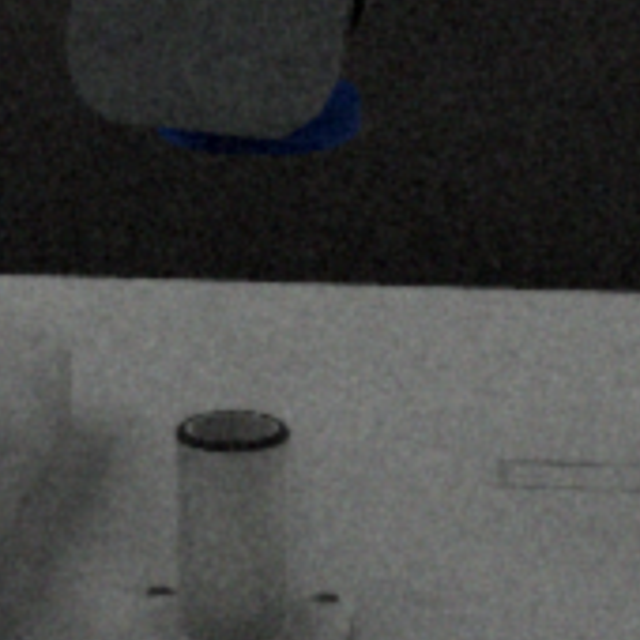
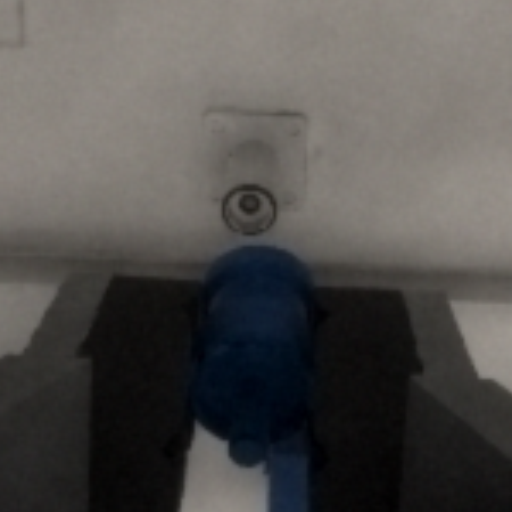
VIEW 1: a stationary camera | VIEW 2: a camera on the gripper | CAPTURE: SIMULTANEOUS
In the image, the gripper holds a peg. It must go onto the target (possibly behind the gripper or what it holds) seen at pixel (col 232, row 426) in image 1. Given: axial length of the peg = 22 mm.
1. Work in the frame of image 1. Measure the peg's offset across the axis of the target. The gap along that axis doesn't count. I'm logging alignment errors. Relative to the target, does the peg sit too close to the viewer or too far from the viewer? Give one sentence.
It sits too close to the viewer.

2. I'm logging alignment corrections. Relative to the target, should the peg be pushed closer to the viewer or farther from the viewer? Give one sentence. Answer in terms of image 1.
It should be pushed farther from the viewer.
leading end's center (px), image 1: (257, 134)
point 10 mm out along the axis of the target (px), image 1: (232, 295)
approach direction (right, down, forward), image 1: [0.00, 0.98, 0.20]
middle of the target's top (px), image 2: (248, 211)
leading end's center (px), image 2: (258, 296)
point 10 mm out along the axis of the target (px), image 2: (245, 250)
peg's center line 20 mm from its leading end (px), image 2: (248, 432)
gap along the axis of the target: 23 mm
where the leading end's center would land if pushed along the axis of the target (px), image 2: (264, 199)
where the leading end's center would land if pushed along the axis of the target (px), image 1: (258, 437)

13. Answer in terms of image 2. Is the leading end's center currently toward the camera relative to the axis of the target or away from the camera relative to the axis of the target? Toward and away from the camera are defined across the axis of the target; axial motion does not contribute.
toward

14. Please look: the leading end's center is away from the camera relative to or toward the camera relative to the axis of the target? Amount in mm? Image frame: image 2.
toward, 2 mm
